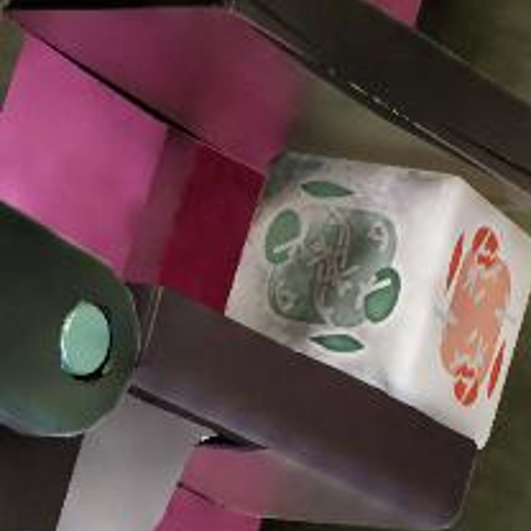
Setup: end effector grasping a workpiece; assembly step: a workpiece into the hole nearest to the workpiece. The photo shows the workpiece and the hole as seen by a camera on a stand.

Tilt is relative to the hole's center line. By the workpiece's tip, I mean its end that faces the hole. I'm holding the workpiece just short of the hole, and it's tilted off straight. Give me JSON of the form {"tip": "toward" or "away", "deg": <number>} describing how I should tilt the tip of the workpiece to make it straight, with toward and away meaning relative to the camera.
{"tip": "toward", "deg": 2}
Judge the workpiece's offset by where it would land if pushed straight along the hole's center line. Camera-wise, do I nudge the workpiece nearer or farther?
farther
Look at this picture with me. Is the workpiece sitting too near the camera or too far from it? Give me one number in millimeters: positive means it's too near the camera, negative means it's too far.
+8 mm
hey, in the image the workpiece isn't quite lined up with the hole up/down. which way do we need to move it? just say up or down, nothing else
up
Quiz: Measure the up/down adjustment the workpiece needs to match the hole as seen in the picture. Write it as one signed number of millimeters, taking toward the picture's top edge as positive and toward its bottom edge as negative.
+5 mm
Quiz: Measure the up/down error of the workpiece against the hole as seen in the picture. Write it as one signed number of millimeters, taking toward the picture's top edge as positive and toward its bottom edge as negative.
-5 mm
